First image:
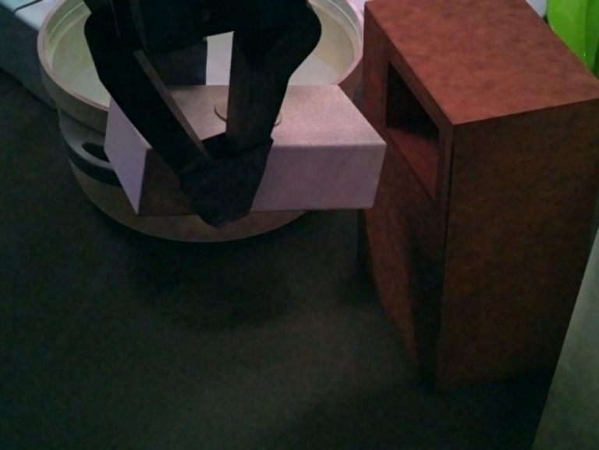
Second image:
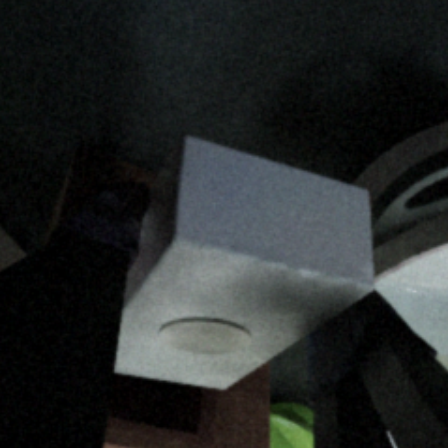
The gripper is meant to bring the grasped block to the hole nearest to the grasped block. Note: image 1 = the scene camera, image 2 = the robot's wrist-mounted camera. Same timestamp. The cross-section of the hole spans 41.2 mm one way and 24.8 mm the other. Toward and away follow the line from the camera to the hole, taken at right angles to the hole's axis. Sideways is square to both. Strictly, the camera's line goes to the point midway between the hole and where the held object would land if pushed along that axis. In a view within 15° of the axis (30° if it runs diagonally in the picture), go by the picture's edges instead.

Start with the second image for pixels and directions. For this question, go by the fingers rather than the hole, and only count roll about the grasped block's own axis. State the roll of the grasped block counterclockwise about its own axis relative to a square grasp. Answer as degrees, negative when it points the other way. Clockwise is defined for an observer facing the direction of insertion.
7.0

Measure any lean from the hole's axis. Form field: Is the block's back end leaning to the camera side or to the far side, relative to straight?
The back end leans 11.6° to the camera side.

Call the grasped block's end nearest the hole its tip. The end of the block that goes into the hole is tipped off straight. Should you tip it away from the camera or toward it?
toward

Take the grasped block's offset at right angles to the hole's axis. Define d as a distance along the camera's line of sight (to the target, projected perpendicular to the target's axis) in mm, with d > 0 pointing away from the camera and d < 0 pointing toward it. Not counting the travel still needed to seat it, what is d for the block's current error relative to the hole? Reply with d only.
4

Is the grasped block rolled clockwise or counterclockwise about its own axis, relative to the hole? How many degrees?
counterclockwise, 3.7 deg
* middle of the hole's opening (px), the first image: (411, 128)
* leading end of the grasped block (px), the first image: (355, 145)
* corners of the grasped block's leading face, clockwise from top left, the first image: (338, 83), (388, 143), (373, 210), (325, 146)
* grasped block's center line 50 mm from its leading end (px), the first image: (197, 148)
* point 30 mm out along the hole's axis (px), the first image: (316, 145)
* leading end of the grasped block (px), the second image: (160, 339)
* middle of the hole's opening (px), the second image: (133, 379)
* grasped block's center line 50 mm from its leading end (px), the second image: (233, 262)
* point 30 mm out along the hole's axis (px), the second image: (172, 324)
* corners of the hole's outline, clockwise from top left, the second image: (67, 323), (203, 358), (199, 435), (49, 404)
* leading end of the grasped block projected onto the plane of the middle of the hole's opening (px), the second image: (138, 369)
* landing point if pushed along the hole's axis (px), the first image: (408, 135)
